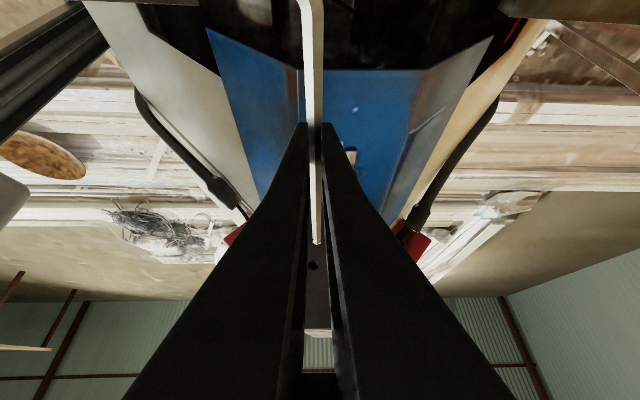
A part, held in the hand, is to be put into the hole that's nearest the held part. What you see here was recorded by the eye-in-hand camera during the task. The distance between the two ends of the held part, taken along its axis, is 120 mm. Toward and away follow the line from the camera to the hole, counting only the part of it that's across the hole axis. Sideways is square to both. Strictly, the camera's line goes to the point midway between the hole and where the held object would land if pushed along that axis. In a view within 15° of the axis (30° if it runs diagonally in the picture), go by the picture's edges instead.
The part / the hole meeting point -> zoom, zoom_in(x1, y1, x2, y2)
zoom_in(280, 200, 380, 300)
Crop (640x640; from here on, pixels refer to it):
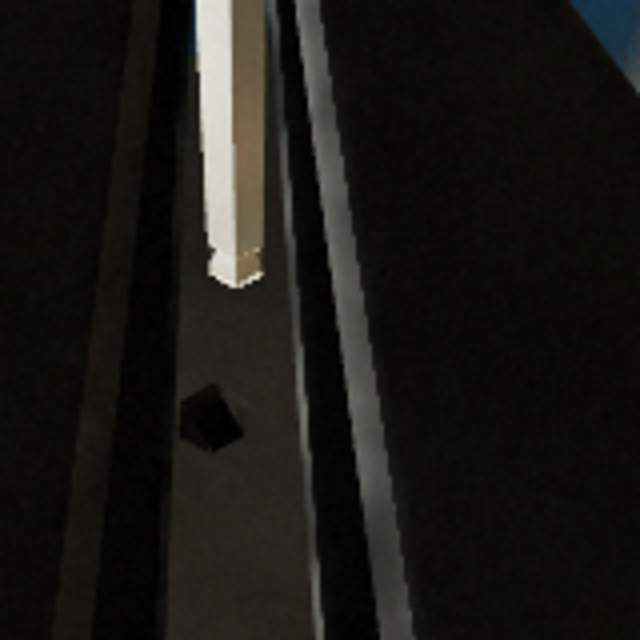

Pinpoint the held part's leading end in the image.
[236, 269]

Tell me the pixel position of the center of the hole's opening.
[212, 418]

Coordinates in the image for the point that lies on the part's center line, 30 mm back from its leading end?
[232, 93]

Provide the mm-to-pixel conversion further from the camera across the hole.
9.7

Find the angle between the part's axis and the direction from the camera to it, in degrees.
27 deg

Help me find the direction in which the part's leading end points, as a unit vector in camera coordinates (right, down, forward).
[0.00, 0.60, 0.80]

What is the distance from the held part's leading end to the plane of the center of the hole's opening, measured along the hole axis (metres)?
0.0131 m

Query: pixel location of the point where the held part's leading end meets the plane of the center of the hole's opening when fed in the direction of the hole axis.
[262, 324]

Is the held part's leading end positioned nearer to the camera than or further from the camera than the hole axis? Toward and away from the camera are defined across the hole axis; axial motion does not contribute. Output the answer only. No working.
further
